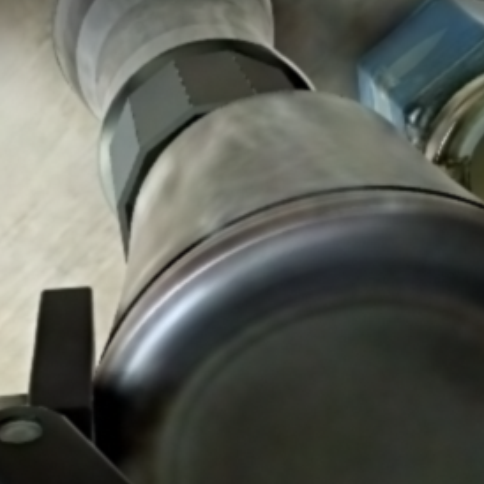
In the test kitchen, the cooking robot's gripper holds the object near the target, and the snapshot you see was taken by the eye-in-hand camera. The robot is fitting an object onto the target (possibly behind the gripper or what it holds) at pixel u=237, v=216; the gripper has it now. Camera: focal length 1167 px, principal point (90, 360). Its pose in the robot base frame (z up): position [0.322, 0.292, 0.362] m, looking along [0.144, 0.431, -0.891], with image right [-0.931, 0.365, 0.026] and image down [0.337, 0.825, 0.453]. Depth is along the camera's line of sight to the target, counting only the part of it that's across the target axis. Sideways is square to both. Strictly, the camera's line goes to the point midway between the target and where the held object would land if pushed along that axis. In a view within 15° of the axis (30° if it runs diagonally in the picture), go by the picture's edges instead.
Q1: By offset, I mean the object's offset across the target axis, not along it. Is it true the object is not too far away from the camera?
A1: Yes
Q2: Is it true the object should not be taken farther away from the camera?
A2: No
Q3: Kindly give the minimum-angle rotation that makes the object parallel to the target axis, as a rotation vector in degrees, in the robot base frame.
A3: [5, -3, 0]
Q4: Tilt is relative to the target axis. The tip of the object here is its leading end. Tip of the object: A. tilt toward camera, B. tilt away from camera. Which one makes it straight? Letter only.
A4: B
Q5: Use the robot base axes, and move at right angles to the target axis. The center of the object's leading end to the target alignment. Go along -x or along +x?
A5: +x
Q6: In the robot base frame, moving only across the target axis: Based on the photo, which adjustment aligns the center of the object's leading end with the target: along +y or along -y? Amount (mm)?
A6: 2.1 mm +y
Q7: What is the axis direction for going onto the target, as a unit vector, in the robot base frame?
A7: [0.00, 0.00, -1.00]
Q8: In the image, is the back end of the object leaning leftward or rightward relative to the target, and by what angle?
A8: Leftward, 3°
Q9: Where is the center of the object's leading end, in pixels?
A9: (280, 231)
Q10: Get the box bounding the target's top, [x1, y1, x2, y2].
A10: [118, 96, 356, 325]
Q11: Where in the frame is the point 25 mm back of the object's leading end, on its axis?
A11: (306, 308)
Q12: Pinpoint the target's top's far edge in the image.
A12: (281, 314)
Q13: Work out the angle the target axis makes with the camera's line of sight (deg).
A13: 22
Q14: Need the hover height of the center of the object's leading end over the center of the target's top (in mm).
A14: 18.2
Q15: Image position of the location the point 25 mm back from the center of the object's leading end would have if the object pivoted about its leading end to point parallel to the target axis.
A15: (310, 293)
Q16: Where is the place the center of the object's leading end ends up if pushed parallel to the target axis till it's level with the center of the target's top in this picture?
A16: (262, 194)
